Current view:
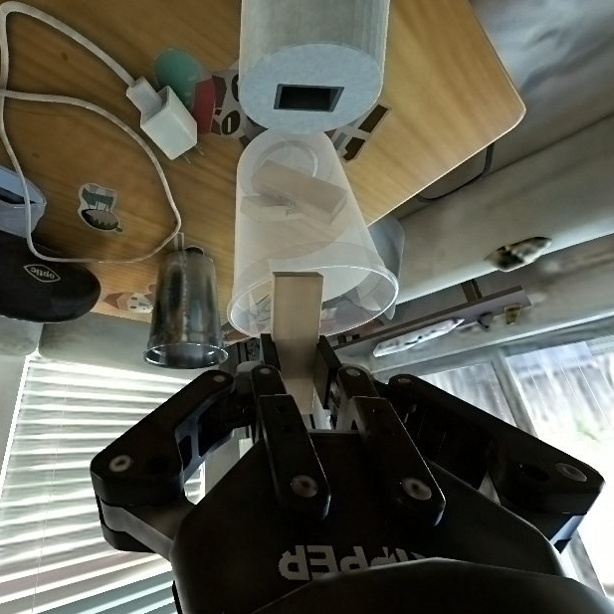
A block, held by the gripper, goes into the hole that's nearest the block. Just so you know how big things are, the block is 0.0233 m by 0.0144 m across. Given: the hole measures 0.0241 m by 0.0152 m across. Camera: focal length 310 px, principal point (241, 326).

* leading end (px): (297, 273)
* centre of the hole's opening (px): (306, 98)
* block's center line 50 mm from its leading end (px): (291, 366)
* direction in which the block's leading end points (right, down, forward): [0.00, -0.95, -0.31]
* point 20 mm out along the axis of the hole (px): (304, 145)
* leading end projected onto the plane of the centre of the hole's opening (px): (307, 104)
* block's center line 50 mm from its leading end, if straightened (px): (290, 373)

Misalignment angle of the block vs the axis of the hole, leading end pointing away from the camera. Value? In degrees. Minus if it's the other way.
-13.0

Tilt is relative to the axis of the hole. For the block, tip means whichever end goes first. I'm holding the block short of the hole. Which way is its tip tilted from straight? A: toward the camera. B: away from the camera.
A

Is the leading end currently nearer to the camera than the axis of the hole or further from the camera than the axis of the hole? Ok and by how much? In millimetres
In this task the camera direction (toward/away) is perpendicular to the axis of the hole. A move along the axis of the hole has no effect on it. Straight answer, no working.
further, 4.2 mm

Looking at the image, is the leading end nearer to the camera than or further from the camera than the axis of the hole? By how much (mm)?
further, 4.2 mm
